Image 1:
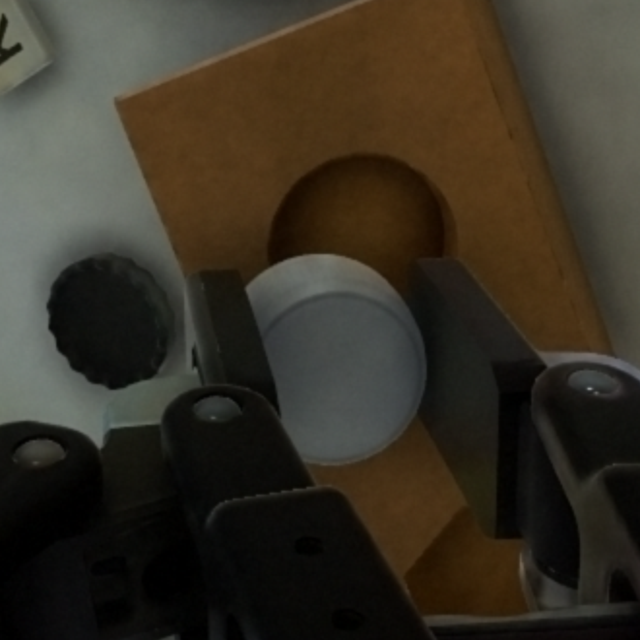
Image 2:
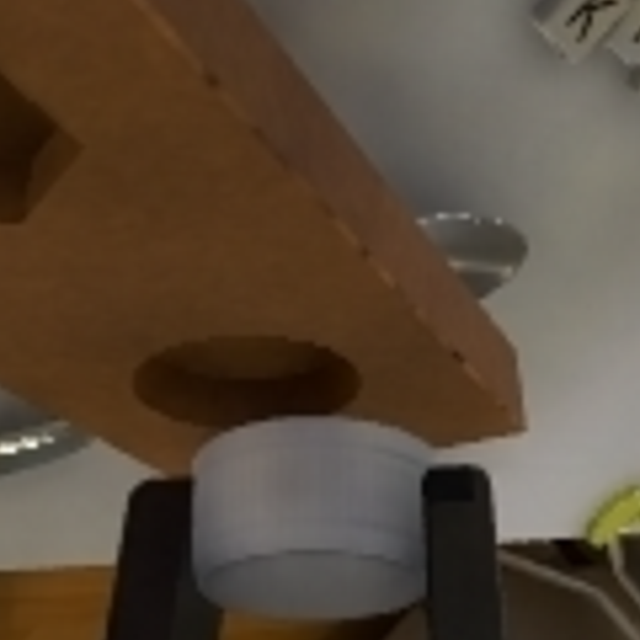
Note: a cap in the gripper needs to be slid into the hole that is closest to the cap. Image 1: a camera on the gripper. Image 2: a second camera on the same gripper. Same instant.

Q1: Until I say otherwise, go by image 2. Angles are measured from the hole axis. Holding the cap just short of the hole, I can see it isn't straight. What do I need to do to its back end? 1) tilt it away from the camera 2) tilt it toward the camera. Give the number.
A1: 1
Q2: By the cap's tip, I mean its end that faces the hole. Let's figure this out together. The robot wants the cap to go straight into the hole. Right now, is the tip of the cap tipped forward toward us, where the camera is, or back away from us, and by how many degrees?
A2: Back away from us, 3 degrees.
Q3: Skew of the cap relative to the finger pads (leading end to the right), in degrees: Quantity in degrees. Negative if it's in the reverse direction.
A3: 0
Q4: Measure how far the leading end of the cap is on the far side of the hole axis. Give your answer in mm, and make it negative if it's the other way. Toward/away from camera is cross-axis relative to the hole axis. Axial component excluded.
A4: -13
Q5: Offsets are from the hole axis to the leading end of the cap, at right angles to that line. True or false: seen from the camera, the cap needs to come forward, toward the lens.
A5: False
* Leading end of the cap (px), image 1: [316, 347]
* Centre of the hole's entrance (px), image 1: [363, 248]
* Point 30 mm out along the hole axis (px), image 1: [410, 290]
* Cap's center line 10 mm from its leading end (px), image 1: [331, 371]
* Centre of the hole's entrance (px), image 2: [247, 386]
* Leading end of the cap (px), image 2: [317, 469]
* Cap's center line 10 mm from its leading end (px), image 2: [315, 559]
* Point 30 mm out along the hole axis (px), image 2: [241, 631]
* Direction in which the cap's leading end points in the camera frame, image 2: [-0.01, -0.78, 0.63]
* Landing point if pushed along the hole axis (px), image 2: [315, 344]
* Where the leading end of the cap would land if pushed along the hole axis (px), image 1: [300, 321]
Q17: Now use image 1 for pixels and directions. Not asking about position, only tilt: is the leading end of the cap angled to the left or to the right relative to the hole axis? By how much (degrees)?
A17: 2° left
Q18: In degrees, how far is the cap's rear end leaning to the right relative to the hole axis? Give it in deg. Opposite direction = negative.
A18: 2
